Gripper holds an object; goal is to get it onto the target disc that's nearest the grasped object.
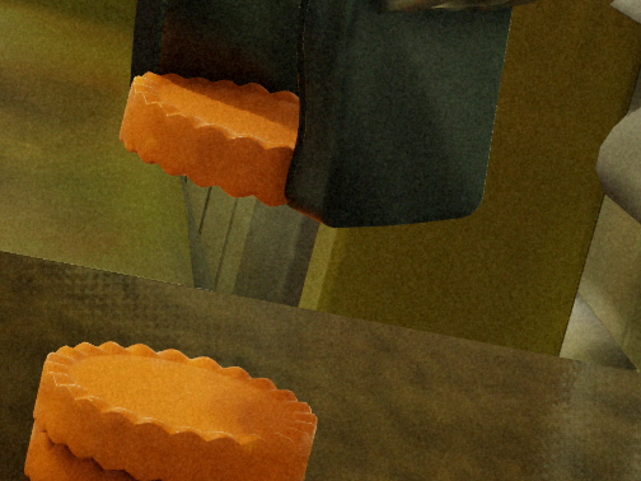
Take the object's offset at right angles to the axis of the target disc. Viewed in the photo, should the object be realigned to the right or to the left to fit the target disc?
Left
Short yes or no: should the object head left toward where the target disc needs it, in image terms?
Yes
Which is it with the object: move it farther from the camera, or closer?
Move it closer to the camera, 5.9 mm.
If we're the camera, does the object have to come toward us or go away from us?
toward us
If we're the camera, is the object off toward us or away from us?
away from us
